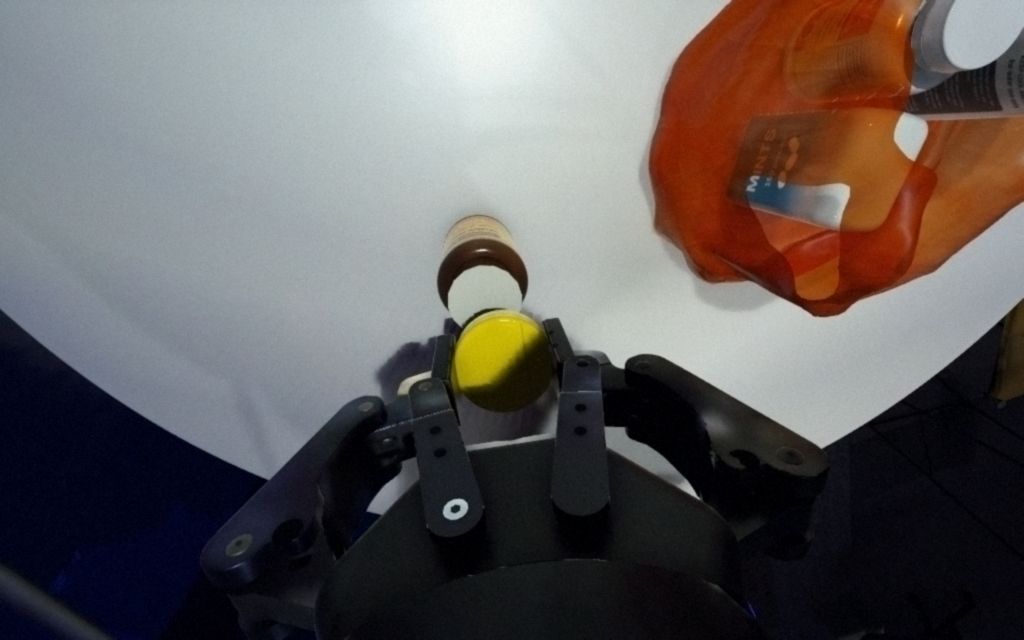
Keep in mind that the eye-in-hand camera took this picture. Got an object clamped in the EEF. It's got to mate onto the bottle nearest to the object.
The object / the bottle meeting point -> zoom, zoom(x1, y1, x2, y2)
zoom(410, 250, 620, 460)
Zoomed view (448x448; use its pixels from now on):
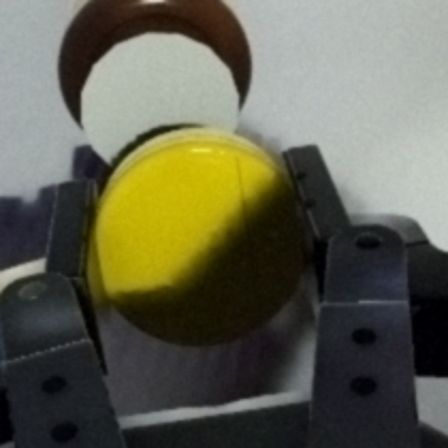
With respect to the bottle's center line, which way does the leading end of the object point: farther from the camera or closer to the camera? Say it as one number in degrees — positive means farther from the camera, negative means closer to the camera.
12
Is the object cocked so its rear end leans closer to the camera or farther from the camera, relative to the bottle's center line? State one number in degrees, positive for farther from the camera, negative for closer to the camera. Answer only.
-12
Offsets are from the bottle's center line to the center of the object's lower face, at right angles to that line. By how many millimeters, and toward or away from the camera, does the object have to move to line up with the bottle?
12 mm toward the camera.
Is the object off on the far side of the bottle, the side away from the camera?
Yes
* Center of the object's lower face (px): [198, 225]
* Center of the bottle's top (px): [160, 109]
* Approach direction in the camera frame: [-0.10, -0.40, 0.91]
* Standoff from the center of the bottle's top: 0.037 m
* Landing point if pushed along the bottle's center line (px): [186, 152]
